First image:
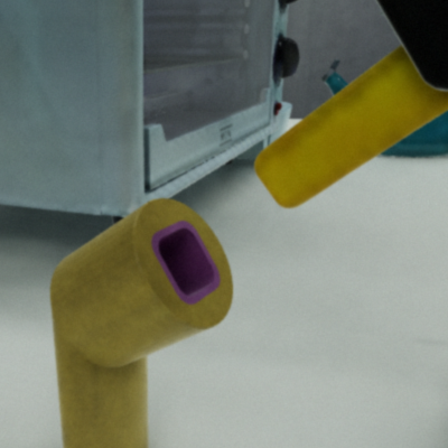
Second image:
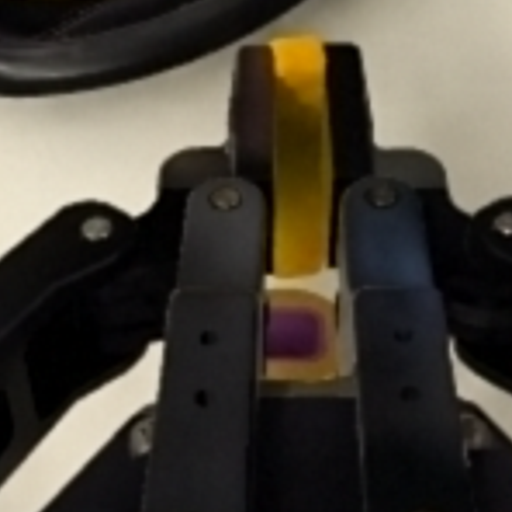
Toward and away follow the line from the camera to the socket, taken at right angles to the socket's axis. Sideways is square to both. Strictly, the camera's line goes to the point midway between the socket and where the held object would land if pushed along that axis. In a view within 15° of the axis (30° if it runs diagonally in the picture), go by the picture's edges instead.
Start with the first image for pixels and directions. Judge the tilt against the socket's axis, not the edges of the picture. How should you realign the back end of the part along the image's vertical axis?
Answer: Tilt it down

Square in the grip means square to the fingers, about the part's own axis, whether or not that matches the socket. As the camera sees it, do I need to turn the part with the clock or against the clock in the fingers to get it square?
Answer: with

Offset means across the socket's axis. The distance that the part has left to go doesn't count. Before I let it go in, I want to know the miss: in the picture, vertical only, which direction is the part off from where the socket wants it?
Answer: Up

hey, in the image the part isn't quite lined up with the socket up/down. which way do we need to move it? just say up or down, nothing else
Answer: down

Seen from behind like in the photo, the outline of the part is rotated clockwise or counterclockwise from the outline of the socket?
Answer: counterclockwise

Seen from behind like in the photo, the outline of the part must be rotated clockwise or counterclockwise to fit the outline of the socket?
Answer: clockwise

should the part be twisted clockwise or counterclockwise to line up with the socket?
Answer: clockwise
